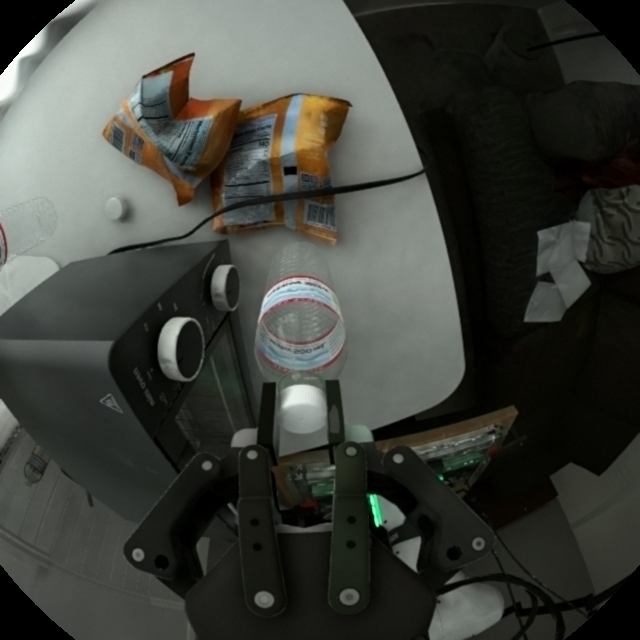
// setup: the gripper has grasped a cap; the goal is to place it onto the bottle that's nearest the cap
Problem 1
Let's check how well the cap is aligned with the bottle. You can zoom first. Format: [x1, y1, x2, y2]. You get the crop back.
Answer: [250, 350, 350, 450]
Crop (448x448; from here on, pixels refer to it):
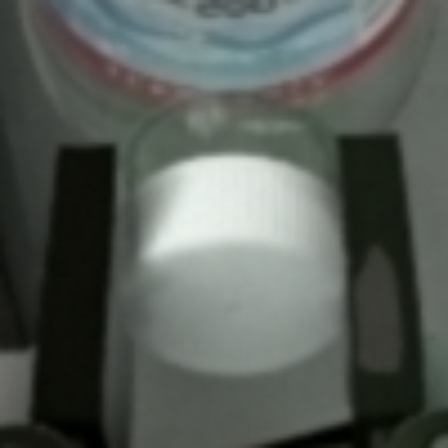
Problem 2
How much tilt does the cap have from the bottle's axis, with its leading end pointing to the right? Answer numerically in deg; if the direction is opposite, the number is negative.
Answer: 1
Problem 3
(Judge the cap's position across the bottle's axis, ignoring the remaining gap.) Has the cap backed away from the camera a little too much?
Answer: No
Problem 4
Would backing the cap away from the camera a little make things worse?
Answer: No
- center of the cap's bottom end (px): x=233, y=236
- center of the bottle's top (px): x=231, y=176
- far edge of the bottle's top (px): x=233, y=247
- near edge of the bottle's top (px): x=230, y=94
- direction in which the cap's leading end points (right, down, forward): [-0.05, -0.54, 0.84]
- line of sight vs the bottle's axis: 47 deg
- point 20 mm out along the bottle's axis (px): x=234, y=301
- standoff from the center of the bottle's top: 12.9 mm
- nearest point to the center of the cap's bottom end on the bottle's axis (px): x=233, y=254
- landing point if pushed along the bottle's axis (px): x=232, y=157
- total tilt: 1 deg
